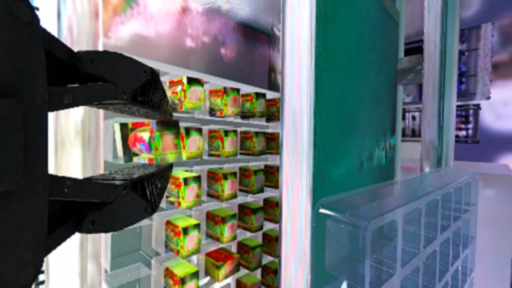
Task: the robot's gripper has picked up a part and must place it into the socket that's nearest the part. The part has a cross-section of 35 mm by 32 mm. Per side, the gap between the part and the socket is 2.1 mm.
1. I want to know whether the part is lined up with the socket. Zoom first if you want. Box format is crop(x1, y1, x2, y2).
crop(70, 60, 200, 190)
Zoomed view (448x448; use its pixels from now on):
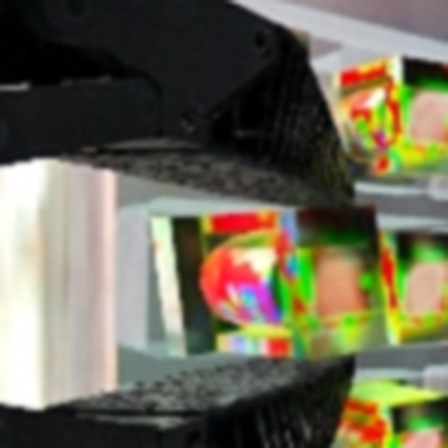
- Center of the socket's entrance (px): [232, 280]
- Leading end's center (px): [222, 278]
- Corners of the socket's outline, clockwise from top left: [148, 196], [309, 209], [305, 353], [145, 361]
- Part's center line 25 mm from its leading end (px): [276, 279]
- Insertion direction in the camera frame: [-0.73, -0.03, 0.69]
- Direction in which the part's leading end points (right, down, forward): [-0.80, -0.02, 0.60]
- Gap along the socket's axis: 6 mm
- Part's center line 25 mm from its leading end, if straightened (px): [264, 280]
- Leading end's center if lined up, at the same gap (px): [241, 280]
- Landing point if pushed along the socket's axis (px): [214, 277]

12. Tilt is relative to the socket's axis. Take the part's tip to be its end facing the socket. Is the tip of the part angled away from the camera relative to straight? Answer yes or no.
no

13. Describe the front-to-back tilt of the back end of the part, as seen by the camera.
Leaning away from the camera

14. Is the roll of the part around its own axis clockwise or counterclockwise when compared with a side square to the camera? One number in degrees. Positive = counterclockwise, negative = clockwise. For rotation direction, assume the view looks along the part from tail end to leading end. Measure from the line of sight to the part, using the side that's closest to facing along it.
8

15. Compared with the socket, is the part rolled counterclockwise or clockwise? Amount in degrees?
8° counterclockwise

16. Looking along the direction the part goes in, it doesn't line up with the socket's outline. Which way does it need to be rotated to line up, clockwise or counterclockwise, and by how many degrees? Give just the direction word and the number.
clockwise 8

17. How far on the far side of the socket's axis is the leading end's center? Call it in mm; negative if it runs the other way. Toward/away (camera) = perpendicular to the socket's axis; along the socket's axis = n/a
-5

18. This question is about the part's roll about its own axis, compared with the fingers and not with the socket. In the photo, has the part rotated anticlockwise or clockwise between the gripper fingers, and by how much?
It has rotated 7° anticlockwise between the fingers.

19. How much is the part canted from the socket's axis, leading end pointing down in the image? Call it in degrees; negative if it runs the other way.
1
